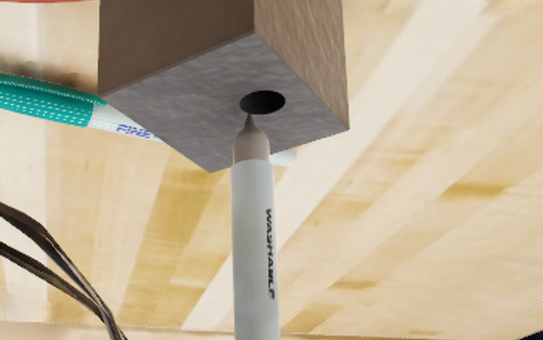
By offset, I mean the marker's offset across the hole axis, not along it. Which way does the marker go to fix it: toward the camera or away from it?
Toward the camera, 2 mm.
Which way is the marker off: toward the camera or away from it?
Away from the camera, 2 mm.
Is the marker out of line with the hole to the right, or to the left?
left
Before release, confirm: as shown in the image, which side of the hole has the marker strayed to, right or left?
Left
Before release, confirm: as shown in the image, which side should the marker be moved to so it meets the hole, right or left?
Right
